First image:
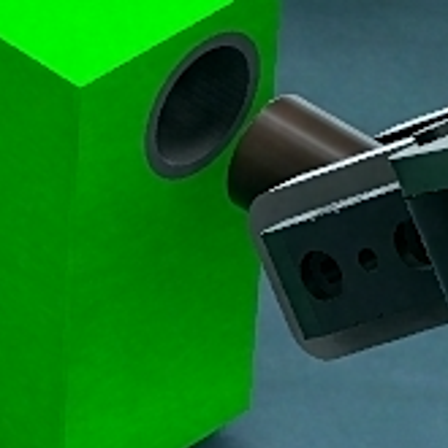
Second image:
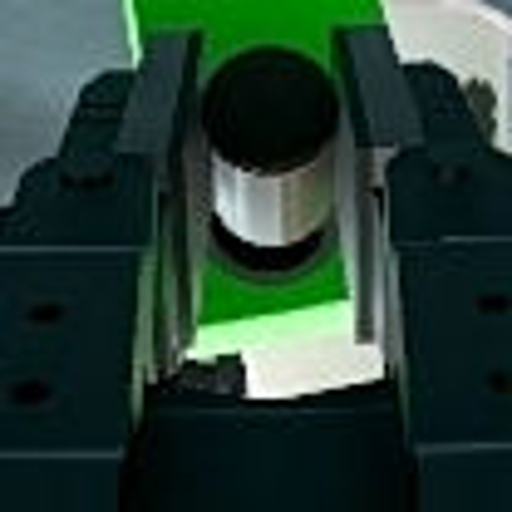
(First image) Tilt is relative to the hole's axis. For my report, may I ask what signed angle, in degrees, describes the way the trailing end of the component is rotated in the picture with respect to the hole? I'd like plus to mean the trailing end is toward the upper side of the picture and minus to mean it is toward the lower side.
+2°

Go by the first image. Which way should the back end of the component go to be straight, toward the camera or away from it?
Toward the camera, by 4°.

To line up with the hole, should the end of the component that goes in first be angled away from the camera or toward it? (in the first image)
away

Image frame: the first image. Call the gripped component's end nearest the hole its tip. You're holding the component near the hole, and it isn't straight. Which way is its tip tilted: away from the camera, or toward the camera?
toward
